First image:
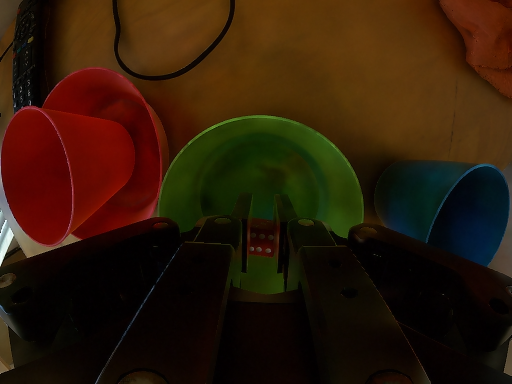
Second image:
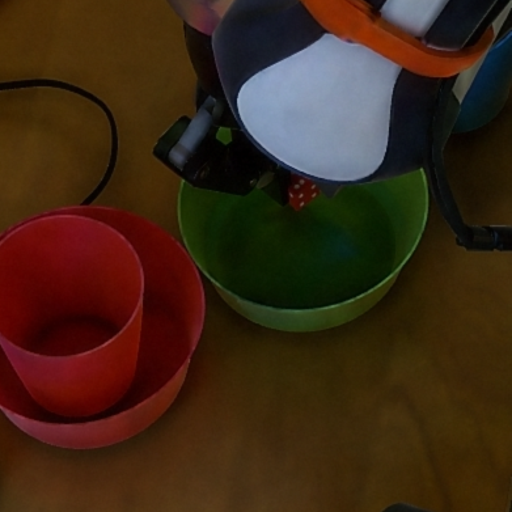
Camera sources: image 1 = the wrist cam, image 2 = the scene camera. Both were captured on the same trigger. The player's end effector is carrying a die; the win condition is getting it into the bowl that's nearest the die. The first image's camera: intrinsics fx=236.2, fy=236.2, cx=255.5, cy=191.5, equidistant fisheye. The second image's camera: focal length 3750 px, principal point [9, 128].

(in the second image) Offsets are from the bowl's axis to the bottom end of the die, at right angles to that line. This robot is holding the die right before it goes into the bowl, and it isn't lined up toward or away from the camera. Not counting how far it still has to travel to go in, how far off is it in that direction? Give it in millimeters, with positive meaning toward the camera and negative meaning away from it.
-1 mm
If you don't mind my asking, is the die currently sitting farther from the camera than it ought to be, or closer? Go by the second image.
farther
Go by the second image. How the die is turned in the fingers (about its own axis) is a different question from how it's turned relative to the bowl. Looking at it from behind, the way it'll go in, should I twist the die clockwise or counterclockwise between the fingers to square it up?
counterclockwise
